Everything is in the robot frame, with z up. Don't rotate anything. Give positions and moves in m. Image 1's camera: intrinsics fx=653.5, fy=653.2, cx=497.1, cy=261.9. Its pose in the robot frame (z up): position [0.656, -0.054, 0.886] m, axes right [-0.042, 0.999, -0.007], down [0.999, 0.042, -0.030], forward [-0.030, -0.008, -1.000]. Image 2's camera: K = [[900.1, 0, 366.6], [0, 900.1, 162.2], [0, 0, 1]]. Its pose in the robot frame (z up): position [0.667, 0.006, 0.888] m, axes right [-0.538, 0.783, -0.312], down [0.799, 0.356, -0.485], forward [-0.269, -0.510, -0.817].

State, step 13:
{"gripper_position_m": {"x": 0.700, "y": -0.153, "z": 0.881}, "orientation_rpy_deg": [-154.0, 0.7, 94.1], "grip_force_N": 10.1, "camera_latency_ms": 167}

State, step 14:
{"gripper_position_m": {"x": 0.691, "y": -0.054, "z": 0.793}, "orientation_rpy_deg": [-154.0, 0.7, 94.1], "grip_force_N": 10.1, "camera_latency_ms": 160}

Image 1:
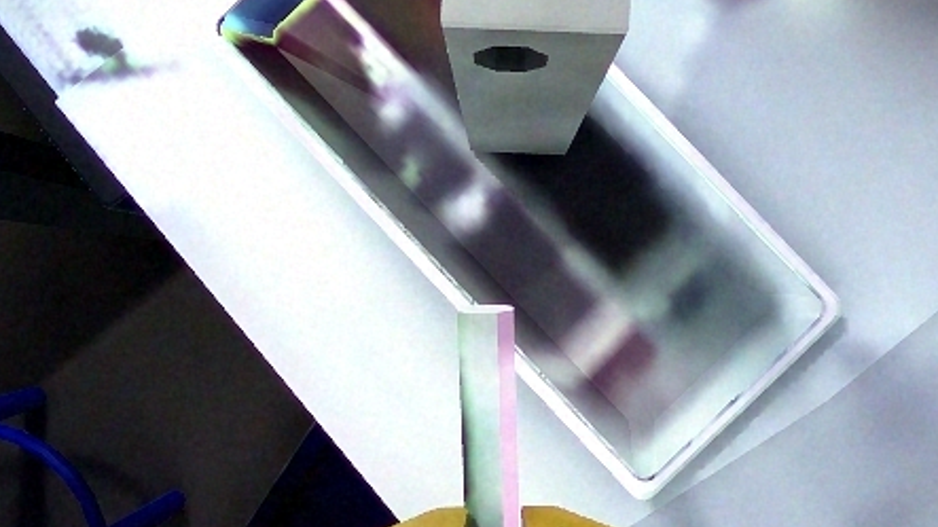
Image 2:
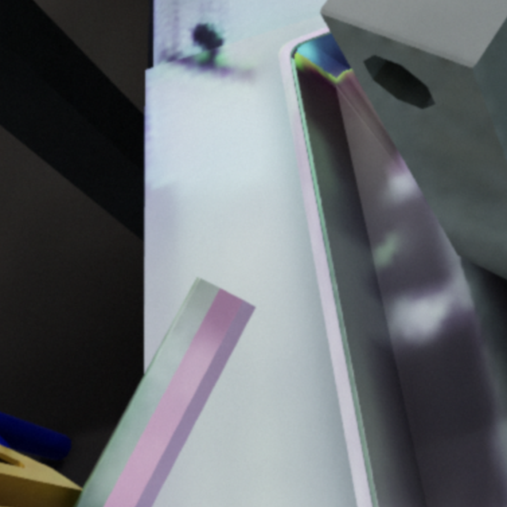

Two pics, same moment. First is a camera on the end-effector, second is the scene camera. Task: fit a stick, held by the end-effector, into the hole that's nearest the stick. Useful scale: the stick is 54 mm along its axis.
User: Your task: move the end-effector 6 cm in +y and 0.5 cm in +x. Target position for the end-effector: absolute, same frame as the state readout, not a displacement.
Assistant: {"x": 0.696, "y": 0.006, "z": 0.793}
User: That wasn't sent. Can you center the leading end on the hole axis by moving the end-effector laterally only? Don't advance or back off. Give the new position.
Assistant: {"x": 0.691, "y": -0.052, "z": 0.791}
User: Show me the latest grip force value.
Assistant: 10.1 N
